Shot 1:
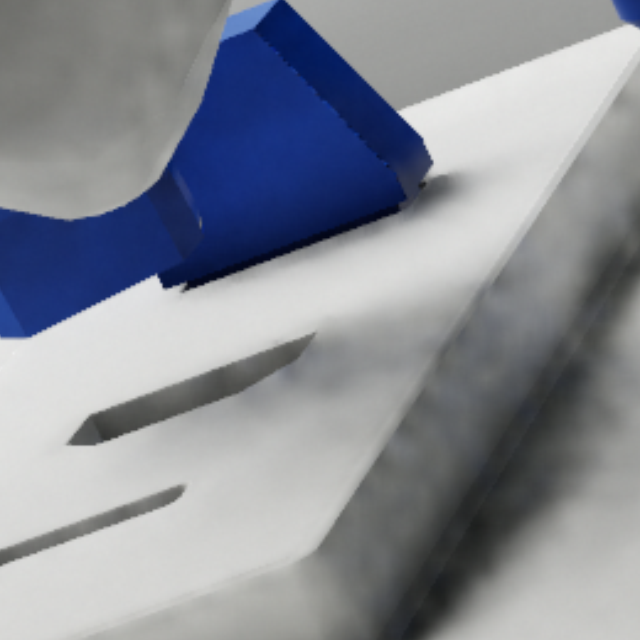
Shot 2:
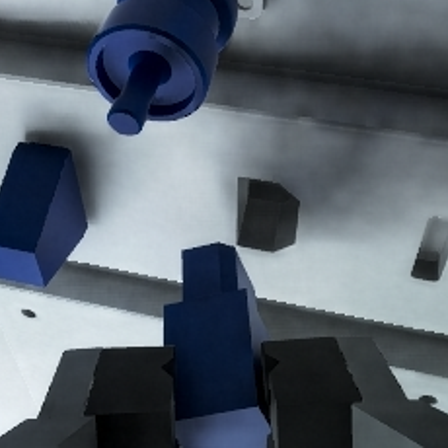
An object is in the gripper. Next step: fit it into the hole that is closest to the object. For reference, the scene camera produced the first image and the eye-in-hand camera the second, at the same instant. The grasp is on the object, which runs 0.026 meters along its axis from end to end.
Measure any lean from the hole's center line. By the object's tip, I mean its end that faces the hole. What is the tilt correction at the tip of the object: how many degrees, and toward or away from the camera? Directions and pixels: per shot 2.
3° toward the camera
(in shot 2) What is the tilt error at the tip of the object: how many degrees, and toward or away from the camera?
3° away from the camera
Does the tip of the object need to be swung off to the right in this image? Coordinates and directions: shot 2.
Yes.
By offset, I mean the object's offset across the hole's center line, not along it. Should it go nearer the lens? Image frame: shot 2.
Yes
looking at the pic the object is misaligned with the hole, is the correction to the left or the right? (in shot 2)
to the right
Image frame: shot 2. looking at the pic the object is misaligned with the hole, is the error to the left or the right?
to the left
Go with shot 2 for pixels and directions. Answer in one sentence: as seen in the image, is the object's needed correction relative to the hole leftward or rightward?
Its needed correction is rightward.
